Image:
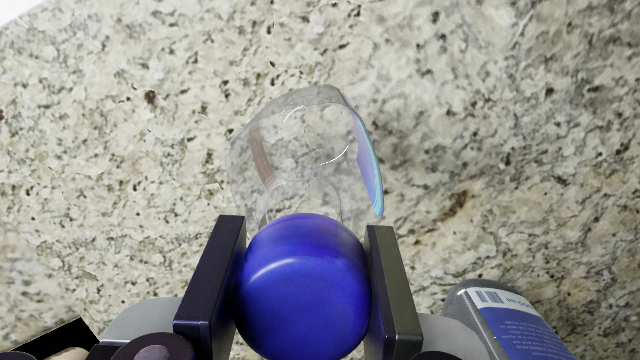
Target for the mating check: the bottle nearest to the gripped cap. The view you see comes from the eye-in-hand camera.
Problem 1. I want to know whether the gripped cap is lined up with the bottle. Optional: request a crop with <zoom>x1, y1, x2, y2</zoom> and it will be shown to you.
<zoom>170, 90, 440, 360</zoom>
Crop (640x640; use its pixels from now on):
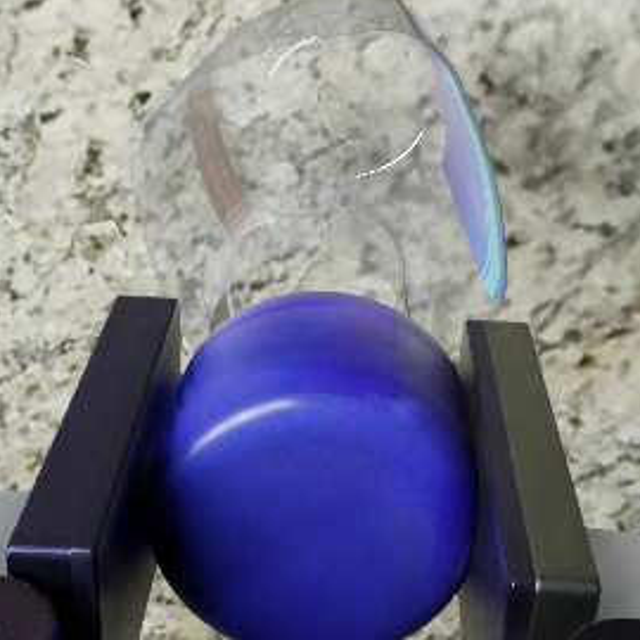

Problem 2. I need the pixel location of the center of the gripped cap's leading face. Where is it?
(321, 424)

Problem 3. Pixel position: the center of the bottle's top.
(316, 292)

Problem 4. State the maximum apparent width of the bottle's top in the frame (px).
212 px

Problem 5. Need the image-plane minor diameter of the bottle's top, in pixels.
196 px

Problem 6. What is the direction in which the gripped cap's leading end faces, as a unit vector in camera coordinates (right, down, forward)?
[0.01, -0.33, 0.95]

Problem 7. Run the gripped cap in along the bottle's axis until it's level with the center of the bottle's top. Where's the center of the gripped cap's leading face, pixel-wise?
(329, 292)

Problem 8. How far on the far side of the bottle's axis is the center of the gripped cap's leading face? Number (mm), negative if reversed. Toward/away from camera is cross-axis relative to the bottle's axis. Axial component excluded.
-0.3

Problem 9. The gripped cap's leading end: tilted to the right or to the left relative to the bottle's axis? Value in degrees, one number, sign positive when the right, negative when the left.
1

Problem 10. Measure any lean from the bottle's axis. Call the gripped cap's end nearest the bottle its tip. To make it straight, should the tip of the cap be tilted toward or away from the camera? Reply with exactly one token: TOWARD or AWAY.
AWAY

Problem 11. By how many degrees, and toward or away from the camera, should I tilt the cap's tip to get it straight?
2 degrees, away from the camera.

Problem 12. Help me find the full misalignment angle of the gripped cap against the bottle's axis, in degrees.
2°
